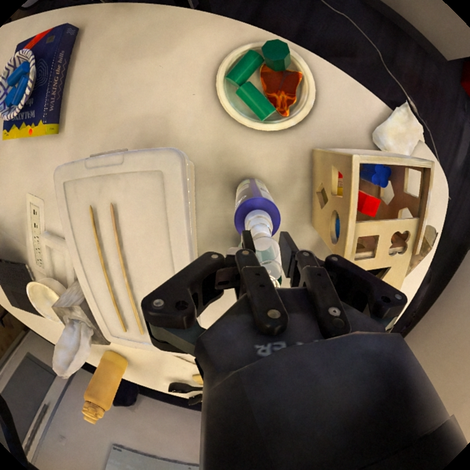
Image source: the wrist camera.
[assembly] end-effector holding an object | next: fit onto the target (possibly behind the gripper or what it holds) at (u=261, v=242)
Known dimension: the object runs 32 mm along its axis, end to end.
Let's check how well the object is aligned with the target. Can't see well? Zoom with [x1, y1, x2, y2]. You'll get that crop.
[220, 210, 320, 310]
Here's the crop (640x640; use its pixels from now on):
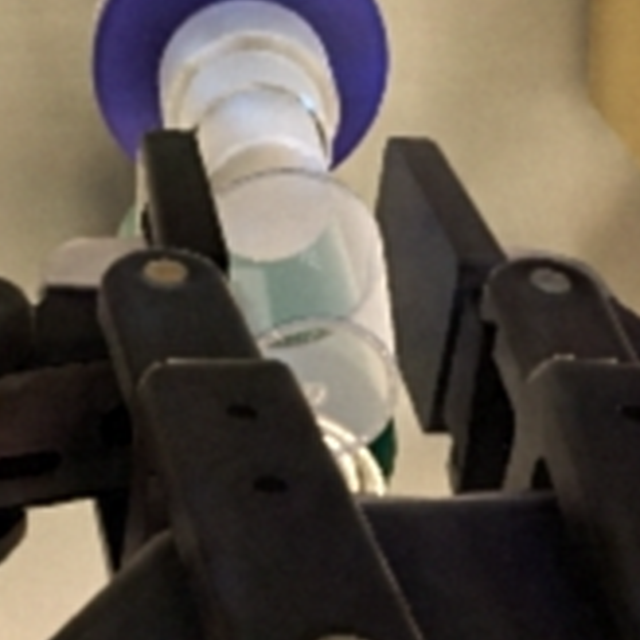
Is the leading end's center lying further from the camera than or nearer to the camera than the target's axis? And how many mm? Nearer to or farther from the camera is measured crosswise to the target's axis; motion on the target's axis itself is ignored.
further, 2.9 mm
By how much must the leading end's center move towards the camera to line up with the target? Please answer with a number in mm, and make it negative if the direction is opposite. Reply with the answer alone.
2.9
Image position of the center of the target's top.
(269, 204)
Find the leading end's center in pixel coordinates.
(281, 259)
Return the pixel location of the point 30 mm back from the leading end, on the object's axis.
(312, 387)
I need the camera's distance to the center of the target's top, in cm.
18.3 cm
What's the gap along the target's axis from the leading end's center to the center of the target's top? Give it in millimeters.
10.1 mm
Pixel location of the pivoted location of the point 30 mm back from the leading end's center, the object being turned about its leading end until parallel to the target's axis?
(306, 391)
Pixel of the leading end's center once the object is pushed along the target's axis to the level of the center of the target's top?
(274, 223)
